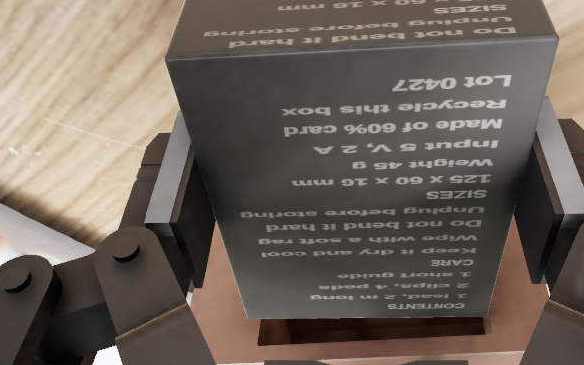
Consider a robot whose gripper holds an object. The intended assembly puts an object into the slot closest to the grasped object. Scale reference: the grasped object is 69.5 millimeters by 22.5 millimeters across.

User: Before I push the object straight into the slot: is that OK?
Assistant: Not yet. Swing the object's tail end 8 degrees left and 3 degrees away from the camera, pivoting on its leading end. Then push it straight in.
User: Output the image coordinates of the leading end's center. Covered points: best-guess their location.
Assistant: (364, 286)
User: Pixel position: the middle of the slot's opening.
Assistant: (370, 305)
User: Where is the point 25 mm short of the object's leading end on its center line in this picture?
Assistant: (362, 234)
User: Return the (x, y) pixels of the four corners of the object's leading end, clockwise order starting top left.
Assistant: (255, 258), (475, 253), (487, 317), (247, 320)
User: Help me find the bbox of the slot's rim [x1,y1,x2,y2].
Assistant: [257, 265, 493, 346]
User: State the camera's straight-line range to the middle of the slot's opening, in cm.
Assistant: 18.8 cm
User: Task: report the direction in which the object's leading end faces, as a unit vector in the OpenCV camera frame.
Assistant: [0.08, 0.68, 0.73]
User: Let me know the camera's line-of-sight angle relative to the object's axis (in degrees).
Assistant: 33
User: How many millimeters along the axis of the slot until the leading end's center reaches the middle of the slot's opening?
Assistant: 10.2 mm
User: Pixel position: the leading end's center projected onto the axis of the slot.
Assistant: (365, 287)
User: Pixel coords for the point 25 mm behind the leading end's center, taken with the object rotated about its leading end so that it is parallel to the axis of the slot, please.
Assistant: (349, 234)
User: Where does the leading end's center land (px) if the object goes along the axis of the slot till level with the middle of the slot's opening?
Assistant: (369, 304)
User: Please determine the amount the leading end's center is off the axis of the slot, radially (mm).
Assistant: 0.5
